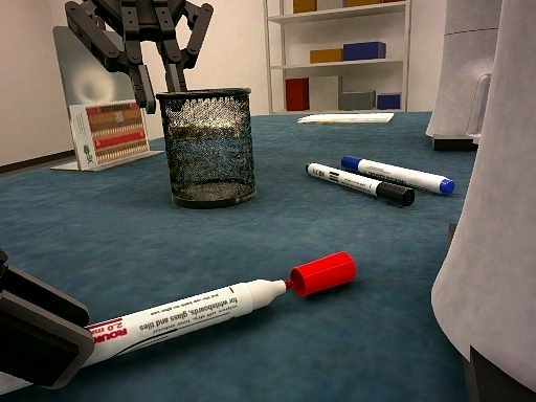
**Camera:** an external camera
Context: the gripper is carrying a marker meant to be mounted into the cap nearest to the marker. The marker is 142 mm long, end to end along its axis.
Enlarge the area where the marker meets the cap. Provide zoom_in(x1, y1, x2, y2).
zoom_in(220, 210, 330, 320)
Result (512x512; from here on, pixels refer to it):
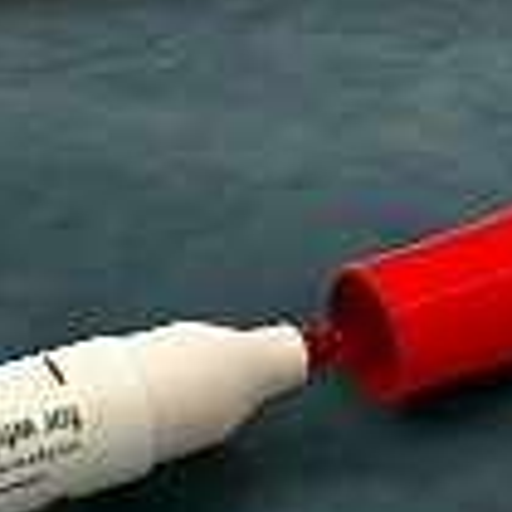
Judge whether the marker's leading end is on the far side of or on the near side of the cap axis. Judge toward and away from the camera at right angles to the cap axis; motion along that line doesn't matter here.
near side
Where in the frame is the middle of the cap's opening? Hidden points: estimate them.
(363, 334)
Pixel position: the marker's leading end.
(341, 339)
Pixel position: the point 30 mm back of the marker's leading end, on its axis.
(89, 415)
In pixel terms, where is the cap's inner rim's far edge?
(337, 343)
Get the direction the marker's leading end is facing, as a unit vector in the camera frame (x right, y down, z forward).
[0.88, -0.17, 0.45]
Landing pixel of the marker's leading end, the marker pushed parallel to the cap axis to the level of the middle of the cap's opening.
(371, 328)
